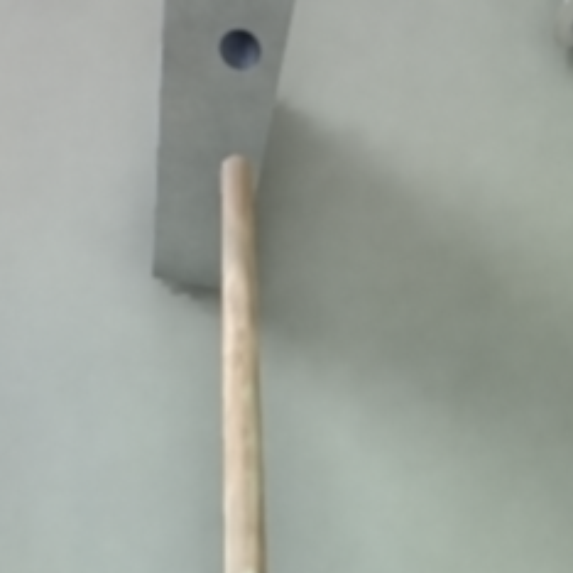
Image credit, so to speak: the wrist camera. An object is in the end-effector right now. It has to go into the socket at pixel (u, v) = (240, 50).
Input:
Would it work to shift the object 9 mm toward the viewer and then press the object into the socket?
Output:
No. Tilt the object's tail end 4 degrees to the left, pivoting on its leading end. Then make that move, and guide it straight in.
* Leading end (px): [236, 166]
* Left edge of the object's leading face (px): [222, 165]
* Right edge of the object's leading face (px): [251, 166]
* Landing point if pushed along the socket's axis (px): [239, 110]
